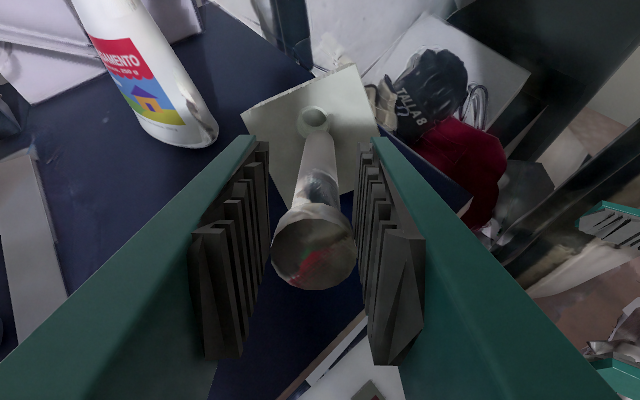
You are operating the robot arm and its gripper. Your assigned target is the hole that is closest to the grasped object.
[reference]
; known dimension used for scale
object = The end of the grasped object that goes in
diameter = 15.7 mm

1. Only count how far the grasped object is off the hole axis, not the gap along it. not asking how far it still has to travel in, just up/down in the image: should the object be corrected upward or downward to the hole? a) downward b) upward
b

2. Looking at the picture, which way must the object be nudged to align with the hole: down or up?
Up

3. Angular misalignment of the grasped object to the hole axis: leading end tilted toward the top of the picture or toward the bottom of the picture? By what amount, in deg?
Up, 1°

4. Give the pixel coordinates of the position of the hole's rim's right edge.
(327, 124)

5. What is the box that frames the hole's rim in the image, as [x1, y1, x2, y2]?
[296, 108, 327, 139]

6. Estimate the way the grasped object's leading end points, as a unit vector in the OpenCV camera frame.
[0.01, -0.43, 0.90]

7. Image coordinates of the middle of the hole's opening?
(312, 124)

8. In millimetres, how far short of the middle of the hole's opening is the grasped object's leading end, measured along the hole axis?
Can't tell exactly when looking along the axis: roughly 0 to 9 mm. A side view would help.

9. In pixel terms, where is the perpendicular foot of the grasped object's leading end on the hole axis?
(312, 125)

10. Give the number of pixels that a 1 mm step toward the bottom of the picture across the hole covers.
1.8

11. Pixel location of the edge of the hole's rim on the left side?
(296, 124)

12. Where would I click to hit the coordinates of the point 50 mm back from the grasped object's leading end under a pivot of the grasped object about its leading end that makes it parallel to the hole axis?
(316, 173)

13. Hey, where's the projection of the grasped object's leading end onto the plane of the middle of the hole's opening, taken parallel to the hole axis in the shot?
(319, 143)

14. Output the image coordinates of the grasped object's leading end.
(319, 144)

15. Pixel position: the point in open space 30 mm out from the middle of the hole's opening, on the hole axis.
(309, 136)

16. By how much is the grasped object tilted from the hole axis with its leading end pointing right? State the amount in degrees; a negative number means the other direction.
-1

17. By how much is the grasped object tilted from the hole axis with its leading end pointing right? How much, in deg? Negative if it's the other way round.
-1

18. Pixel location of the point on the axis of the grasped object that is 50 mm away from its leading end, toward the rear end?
(317, 176)

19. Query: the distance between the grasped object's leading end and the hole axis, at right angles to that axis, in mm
11.3 mm
